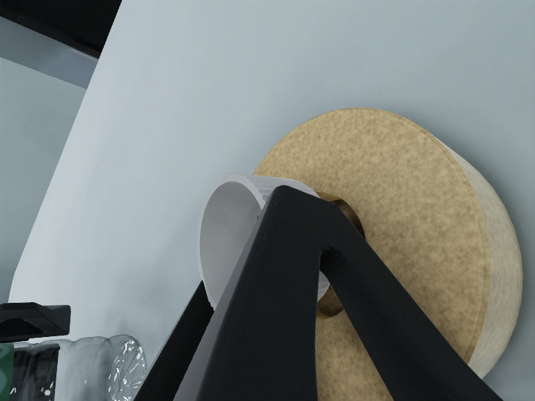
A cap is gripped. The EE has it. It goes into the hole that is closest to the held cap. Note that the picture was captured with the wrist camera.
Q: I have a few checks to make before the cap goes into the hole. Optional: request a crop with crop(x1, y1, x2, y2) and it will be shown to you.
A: crop(160, 100, 410, 350)
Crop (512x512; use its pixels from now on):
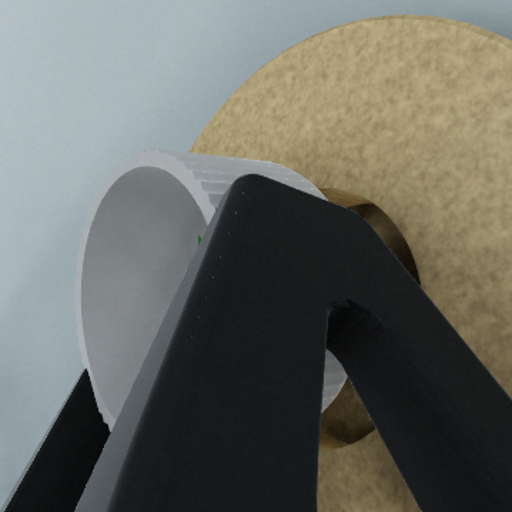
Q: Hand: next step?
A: Swing the cap's rear end 9° up in the image and 3° toward the camera, pivoting on its leading end. Move the cap 1.6 mm down in the image. Then slide it straight in.
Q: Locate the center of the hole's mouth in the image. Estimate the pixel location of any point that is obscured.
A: (309, 313)
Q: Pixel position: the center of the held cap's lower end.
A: (266, 294)
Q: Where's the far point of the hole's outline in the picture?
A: (224, 301)
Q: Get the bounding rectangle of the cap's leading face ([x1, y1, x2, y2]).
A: [191, 164, 368, 429]
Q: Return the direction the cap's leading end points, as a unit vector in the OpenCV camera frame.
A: [0.80, 0.03, 0.60]
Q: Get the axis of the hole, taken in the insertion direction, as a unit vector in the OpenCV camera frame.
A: [0.75, 0.19, 0.63]
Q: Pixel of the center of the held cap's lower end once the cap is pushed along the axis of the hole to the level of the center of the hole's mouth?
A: (311, 300)
